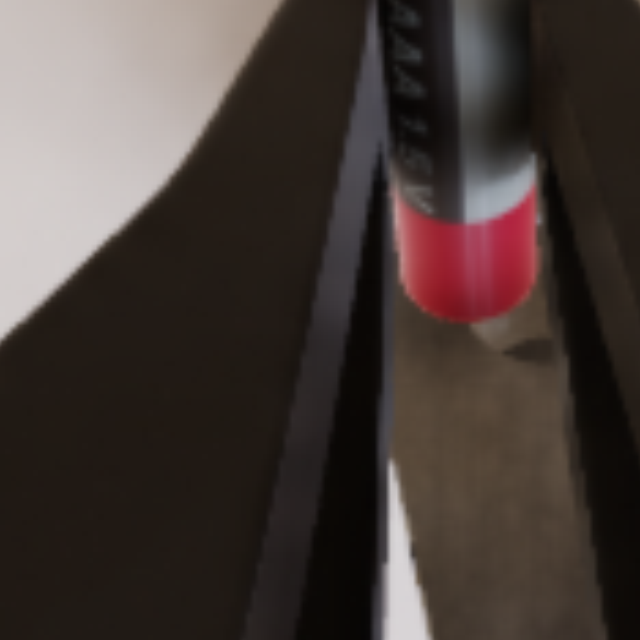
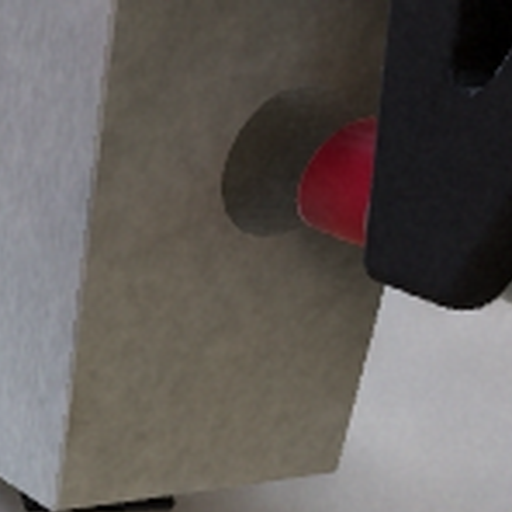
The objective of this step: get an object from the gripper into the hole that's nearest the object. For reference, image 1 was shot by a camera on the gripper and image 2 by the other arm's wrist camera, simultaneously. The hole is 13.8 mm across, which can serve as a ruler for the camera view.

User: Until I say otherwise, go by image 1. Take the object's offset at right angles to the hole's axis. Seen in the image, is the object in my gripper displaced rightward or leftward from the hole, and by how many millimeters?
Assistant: Leftward, 6.1 mm

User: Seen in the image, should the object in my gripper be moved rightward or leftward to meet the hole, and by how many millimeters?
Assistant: Rightward, 6.1 mm

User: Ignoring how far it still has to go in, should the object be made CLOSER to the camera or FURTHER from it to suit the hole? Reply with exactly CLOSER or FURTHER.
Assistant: CLOSER

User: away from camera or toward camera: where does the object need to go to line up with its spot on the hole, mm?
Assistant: toward camera, 0.8 mm

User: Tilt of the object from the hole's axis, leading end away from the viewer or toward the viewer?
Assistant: Toward

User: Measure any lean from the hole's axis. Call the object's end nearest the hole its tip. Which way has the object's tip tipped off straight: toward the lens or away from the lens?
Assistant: Toward the lens, by 9°.

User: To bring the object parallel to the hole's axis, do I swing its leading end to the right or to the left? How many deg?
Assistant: 1° right

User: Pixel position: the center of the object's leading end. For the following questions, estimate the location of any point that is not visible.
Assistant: (469,280)

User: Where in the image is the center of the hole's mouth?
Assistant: (550,286)

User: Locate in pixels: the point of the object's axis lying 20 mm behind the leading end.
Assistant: (460,122)

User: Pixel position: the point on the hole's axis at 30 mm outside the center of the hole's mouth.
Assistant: (548,88)

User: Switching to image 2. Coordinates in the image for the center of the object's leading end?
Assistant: (341,173)

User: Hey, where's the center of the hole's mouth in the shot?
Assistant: (287,162)

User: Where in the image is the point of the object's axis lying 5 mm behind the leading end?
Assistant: (367,181)

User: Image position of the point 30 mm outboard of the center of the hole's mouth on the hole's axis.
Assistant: (504,149)

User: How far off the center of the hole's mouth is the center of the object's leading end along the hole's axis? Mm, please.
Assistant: 0.4 mm

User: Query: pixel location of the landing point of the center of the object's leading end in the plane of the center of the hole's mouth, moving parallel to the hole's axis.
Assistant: (339,173)

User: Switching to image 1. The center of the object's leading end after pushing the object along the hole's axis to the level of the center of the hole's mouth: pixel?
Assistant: (469,282)
